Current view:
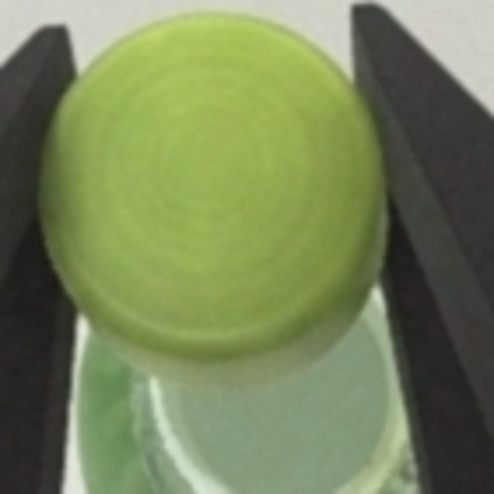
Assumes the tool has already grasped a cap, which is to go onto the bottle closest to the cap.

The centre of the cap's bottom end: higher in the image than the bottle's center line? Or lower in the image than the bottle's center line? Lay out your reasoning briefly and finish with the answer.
Bottom at (219, 209), bottle at (275, 362)
Gap along the axis ≈ 26.6 mm
Pushed straight on, it lands at (239, 265)
Its miss has a component of 97.6 px up in the image
Scale that way ≈ 10.01 px/mm
Offset = 97.6 / 10.01 = 9.8 mm
Final answer: higher
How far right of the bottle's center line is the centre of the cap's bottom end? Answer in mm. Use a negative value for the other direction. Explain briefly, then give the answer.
Bottom at (219, 209), bottle at (275, 362)
Gap along the axis ≈ 26.6 mm
Pushed straight on, it lands at (239, 265)
Its miss has a component of 31.3 px left
Scale that way ≈ 9.1 px/mm
Offset = 31.3 / 9.1 = 3.4 mm
Final answer: -3.4
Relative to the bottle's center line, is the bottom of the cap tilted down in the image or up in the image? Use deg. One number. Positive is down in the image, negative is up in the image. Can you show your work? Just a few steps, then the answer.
Bottom at (219, 209)
10 mm back along its center line: (208, 170)
If it were straight, that would be at (208, 181)
The difference has a component of 11.0 px up in the image
At about 12.11 px/mm, that's 11.0 / 12.11 = 0.9 mm
Its rear end leans asin(0.9 / 10) = 5° that way, so its bottom points down in the image
Final answer: +5
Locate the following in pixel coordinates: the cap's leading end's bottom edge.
(223, 395)
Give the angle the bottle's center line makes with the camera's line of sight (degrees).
7 degrees
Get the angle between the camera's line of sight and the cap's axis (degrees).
19 degrees
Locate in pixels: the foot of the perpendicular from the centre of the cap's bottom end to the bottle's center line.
(262, 325)
